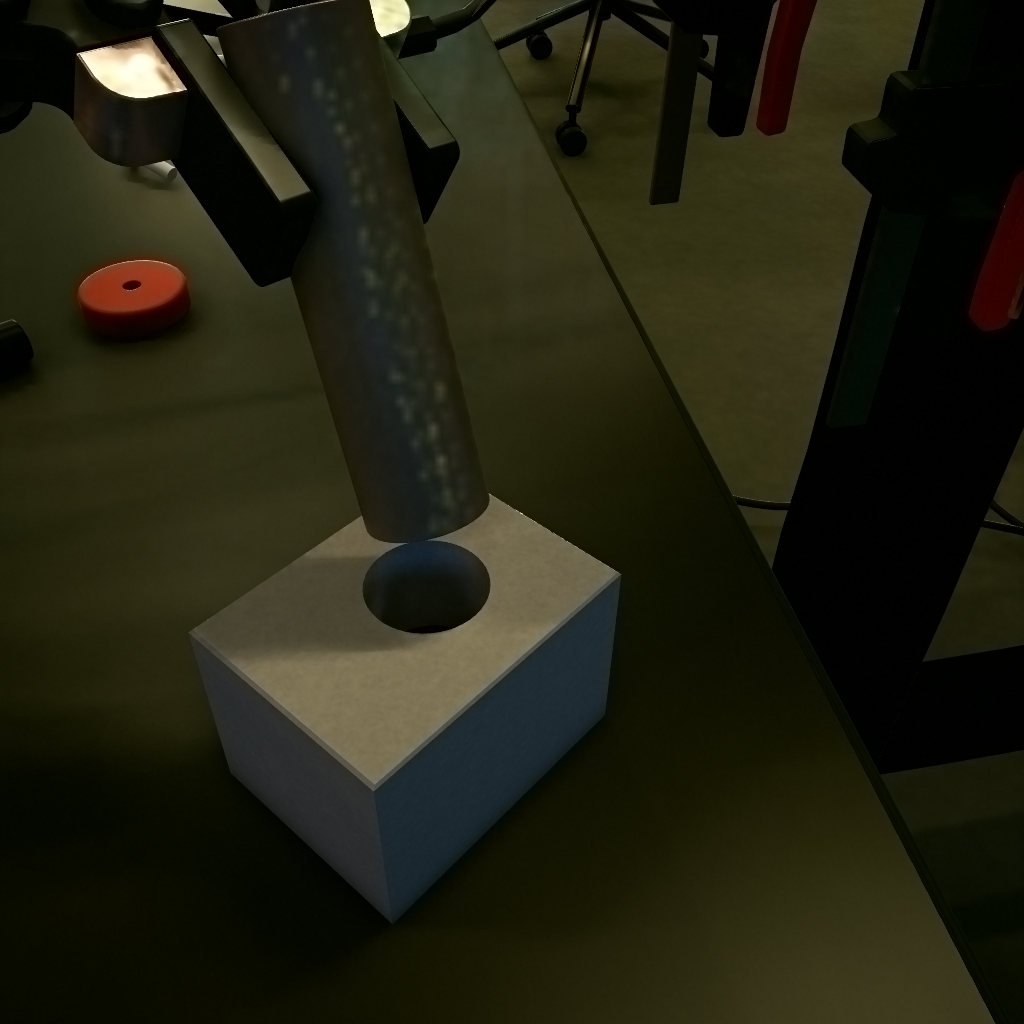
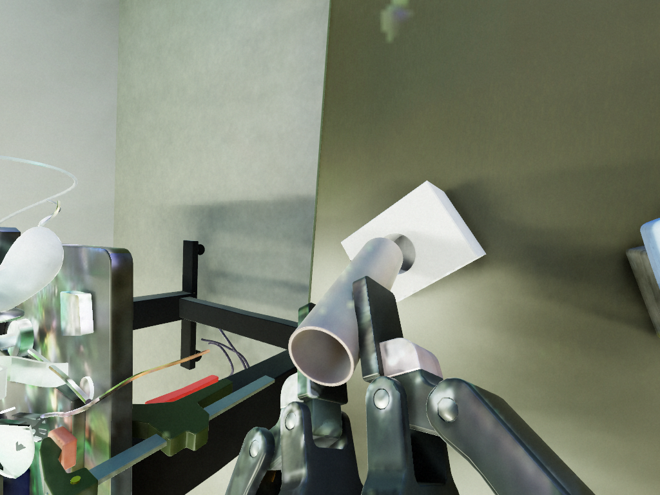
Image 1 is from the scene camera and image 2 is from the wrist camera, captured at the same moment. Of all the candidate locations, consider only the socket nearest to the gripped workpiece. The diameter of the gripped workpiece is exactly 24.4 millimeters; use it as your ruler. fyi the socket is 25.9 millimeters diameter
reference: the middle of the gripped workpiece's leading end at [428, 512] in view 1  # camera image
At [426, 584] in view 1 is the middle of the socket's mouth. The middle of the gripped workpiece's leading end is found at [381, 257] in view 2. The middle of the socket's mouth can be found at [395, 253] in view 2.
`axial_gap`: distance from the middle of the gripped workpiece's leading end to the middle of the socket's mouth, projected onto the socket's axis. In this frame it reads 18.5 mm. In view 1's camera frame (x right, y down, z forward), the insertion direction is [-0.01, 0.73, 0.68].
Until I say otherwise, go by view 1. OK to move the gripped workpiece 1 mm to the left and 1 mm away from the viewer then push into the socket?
Not yet. That move goes the wrong way. Tilt the gripped workpiece's tail end 11 degrees to the right and 19 degrees toward the viewer, pivoting on its leading end. Shift the gripped workpiece 1 mm to the left and 1 mm toward the viewer. Then slide it straight in.

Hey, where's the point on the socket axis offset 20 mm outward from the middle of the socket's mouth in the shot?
[422, 512]

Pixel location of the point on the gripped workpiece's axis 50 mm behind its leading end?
[358, 256]

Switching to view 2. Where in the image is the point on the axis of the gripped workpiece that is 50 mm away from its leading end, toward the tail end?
[355, 300]

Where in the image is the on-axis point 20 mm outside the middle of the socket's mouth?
[383, 255]

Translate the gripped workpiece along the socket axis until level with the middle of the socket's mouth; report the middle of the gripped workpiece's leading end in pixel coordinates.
[392, 255]

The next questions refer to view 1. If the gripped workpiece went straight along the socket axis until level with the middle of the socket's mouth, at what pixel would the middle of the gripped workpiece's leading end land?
[432, 579]

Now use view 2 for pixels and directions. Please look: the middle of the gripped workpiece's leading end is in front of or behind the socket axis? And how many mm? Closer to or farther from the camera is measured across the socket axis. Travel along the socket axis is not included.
behind, 2 mm

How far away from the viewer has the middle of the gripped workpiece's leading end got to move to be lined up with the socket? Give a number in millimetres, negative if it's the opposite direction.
-2

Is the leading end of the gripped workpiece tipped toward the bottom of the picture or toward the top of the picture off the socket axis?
up

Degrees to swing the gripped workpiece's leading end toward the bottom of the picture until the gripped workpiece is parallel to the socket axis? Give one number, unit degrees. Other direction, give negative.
21
